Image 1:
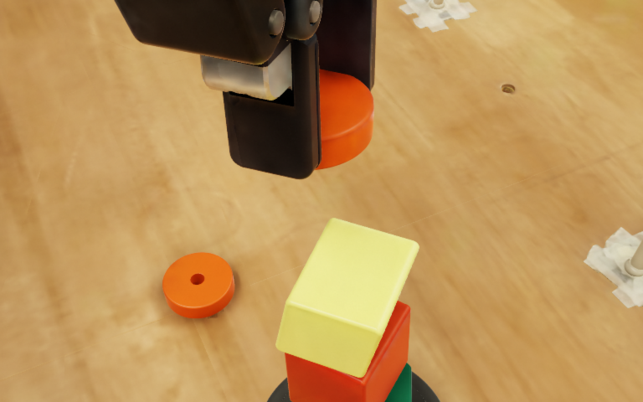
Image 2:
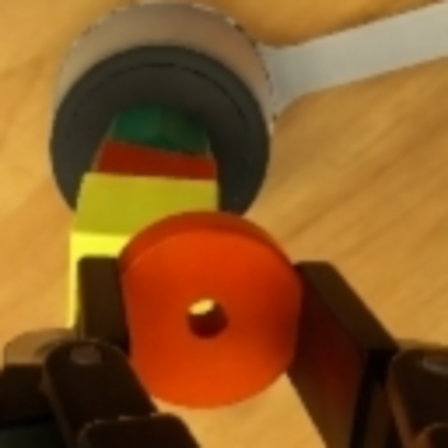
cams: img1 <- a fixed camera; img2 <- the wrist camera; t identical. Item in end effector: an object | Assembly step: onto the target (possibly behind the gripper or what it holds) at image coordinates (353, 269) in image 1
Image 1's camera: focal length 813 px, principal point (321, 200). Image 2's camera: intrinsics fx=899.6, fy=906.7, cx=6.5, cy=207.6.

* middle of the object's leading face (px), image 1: (304, 132)
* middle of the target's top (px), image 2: (140, 291)
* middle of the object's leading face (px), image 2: (198, 297)
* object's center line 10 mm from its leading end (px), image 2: (206, 322)
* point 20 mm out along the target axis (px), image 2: (135, 333)
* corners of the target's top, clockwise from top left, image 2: (69, 232), (218, 243), (208, 350), (67, 337)
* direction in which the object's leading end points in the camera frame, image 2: [0.04, -0.35, 0.94]
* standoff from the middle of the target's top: 36.7 mm
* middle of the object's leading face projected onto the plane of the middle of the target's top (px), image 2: (196, 223)
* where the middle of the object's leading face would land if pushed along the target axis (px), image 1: (310, 223)
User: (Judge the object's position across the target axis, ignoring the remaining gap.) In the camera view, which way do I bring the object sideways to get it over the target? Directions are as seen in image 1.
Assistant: To the right
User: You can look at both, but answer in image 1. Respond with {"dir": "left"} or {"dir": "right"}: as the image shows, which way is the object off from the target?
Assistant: {"dir": "left"}
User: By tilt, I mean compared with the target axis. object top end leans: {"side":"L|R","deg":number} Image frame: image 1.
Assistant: {"side":"R","deg":2}
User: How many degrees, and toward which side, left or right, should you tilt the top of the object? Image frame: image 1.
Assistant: 2 degrees, left
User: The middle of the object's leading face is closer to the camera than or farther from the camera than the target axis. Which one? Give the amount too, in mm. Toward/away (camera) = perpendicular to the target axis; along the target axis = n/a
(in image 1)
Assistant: farther, 18.1 mm
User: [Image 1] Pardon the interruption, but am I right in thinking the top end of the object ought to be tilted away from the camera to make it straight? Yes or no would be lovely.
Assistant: No
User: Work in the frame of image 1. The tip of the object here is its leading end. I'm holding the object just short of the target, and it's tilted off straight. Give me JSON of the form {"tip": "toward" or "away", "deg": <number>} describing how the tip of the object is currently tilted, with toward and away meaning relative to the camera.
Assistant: {"tip": "toward", "deg": 8}
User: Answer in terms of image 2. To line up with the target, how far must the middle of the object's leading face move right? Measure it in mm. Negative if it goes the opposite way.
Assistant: -12.1
